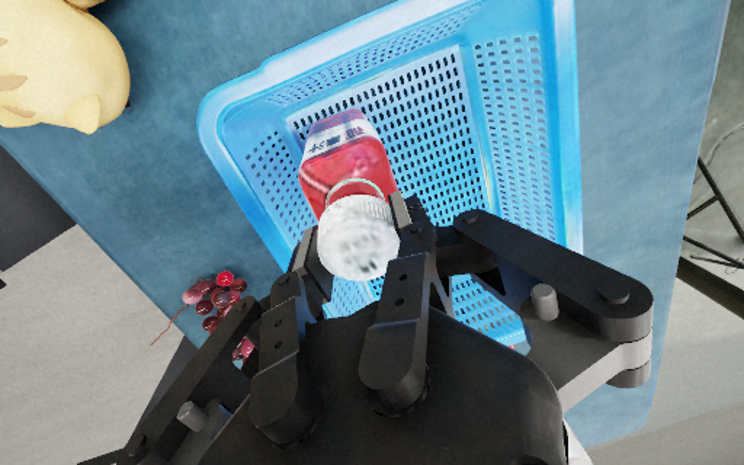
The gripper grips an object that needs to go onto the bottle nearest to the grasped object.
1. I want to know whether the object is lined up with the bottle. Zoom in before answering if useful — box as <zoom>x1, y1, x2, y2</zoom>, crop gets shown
<zoom>280, 160, 430, 310</zoom>
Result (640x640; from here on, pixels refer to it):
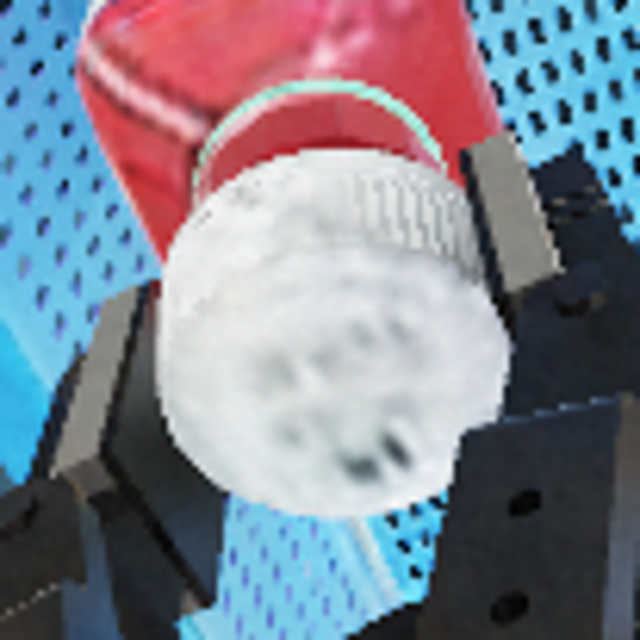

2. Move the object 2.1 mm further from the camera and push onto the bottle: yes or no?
No. Swing the object's back end 3° to the right and 9° nearer to the camera, pivoting on its leading end. Then make that move, and slide it straight on.

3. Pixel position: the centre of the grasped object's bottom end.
(337, 298)

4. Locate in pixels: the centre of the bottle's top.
(332, 263)

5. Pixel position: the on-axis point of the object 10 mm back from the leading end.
(342, 354)

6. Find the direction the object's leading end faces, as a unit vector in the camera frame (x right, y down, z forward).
[-0.09, -0.61, 0.79]

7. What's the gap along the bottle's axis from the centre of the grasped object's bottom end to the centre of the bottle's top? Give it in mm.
13.1 mm

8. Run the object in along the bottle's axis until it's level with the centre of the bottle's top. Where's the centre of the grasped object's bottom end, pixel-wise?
(328, 248)

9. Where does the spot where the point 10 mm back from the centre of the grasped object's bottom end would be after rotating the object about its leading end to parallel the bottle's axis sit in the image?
(344, 342)

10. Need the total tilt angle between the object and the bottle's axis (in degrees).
9
